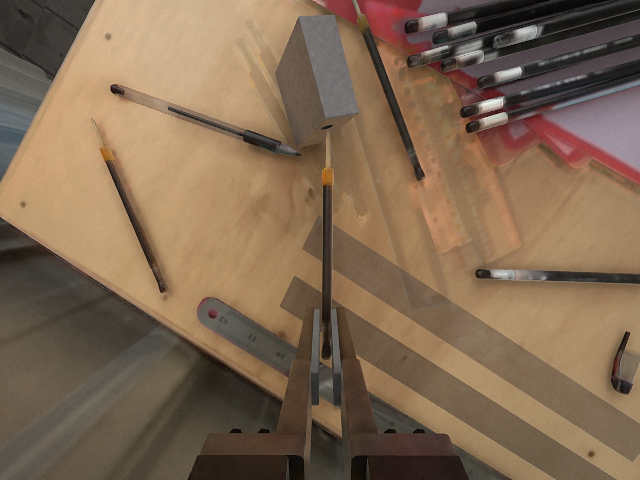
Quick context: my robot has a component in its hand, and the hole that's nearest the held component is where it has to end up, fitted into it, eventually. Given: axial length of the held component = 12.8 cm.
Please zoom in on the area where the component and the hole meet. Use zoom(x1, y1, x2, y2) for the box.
zoom(300, 100, 400, 200)
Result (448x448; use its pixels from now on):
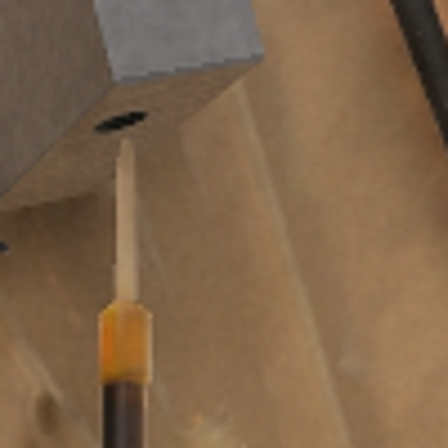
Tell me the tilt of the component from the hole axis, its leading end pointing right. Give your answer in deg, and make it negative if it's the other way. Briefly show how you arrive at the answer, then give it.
Leading end at (126, 139)
30 mm back along its center line: (124, 384)
If it were straight, that would be at (189, 377)
The difference has a component of 64.3 px left
At about 8.02 px/mm, that's 64.3 / 8.02 = 8.0 mm
Its tail end leans asin(8.0 / 30) = 15° that way, so its leading end points right
Final answer: 15
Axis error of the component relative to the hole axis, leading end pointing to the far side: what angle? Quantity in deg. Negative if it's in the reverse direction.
6
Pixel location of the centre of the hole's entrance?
(120, 122)
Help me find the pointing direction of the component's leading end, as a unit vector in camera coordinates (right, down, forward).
[0.01, -1.00, -0.05]
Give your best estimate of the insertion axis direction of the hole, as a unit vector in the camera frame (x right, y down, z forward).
[-0.27, -0.96, -0.12]
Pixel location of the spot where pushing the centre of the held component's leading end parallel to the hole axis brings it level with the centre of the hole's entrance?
(121, 121)
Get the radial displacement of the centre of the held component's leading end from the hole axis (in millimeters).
0.4
